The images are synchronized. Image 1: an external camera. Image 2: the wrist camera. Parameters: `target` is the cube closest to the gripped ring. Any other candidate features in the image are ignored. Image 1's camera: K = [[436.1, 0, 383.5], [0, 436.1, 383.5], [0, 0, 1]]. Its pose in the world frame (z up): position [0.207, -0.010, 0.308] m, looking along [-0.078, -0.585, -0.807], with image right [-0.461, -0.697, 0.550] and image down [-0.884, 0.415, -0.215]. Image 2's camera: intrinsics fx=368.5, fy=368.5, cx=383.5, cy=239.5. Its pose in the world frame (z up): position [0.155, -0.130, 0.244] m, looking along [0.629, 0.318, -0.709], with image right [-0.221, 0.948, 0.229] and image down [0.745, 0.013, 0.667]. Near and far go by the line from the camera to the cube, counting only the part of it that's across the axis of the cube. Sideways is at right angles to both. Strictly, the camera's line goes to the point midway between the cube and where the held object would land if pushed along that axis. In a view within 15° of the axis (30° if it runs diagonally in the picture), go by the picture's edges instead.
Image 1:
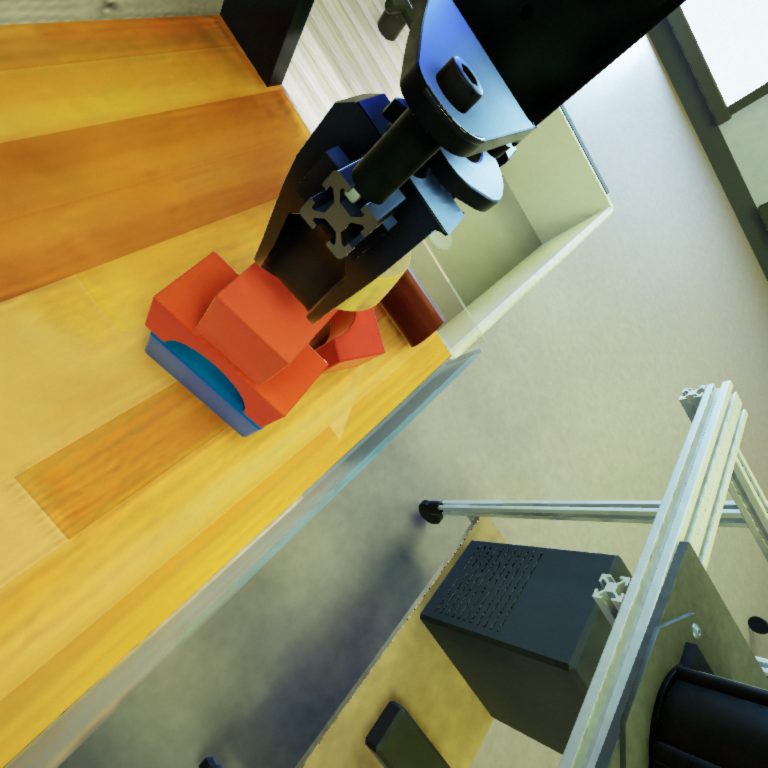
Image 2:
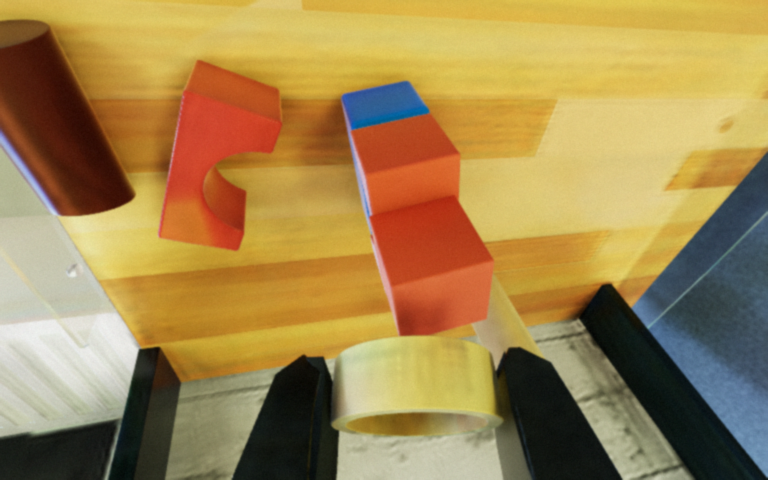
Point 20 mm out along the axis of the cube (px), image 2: (471, 368)
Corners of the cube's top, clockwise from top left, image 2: (390, 288), (496, 260), (488, 320), (401, 345)
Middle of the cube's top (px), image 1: (283, 301)
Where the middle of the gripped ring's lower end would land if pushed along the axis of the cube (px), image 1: (309, 277)
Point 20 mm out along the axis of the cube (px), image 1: (309, 275)
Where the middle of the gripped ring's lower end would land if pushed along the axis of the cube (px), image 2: (398, 318)
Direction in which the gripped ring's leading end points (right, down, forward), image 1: [-0.53, 0.49, 0.69]
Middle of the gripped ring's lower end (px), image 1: (328, 257)

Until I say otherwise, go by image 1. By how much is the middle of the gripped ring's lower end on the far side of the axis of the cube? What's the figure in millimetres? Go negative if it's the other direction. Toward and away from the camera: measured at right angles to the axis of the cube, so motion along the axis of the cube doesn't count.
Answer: +14.0

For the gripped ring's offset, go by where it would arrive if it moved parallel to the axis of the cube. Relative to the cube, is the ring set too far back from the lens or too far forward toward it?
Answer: Too far back from the lens, 14.0 mm.
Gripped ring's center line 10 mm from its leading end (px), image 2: (415, 404)
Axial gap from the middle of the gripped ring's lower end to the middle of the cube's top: 14.4 mm
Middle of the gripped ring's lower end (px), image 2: (413, 363)

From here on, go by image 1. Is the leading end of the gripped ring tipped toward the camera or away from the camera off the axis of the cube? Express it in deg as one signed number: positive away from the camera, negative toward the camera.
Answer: -14
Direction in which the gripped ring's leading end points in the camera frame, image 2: [-0.01, -0.82, 0.58]
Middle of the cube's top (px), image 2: (444, 306)

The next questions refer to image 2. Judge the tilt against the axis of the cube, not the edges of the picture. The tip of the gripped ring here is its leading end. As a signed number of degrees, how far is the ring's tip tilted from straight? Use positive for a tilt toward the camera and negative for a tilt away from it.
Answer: +8°

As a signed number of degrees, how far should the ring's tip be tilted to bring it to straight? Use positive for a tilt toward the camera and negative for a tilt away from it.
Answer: -8°
